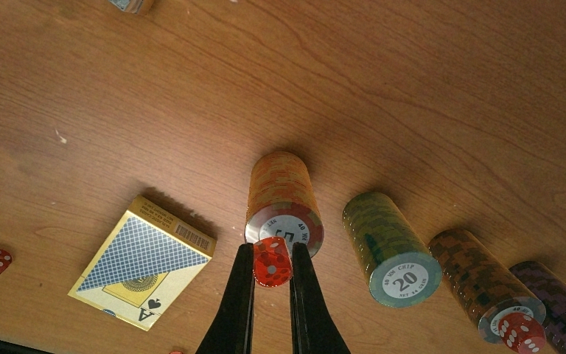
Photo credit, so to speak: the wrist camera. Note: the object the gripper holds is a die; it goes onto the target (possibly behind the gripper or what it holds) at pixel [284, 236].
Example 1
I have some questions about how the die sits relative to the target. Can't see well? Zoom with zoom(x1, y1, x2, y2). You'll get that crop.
zoom(180, 140, 360, 320)
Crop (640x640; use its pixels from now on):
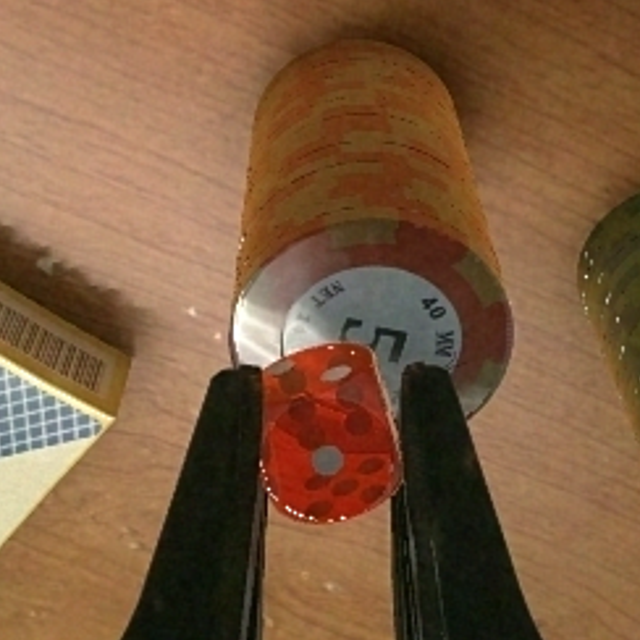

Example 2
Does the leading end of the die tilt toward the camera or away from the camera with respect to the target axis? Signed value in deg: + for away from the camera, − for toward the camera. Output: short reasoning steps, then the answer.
If it were straight, the die would be seen about 39° from end-on
It's seen about 24° from end-on
Its back end leans 39 - 24 = 15° toward the camera, so its leading end points away from the camera
Final answer: 15

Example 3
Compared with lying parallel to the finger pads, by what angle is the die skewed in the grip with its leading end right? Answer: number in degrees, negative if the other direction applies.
0

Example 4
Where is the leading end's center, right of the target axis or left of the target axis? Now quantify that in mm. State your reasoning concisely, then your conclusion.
Leading end at (326, 402), target at (372, 343)
Gap along the axis ≈ 13.9 mm
Pushed straight on, it lands at (325, 338)
Its miss has a component of 46.6 px left
Scale that way ≈ 7.2 px/mm
Offset = 46.6 / 7.2 = 6.5 mm
Final answer: left, 6.5 mm

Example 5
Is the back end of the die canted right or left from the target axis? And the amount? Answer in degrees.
right, 1 deg

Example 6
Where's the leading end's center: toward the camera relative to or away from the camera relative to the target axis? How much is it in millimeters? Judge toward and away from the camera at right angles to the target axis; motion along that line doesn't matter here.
toward, 1.2 mm
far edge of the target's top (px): (375, 455)
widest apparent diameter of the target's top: 285 px
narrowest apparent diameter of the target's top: 235 px
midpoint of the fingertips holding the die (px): (330, 388)
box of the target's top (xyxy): [229, 218, 513, 454]
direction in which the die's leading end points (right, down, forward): [-0.05, -0.18, 0.98]
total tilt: 15 deg
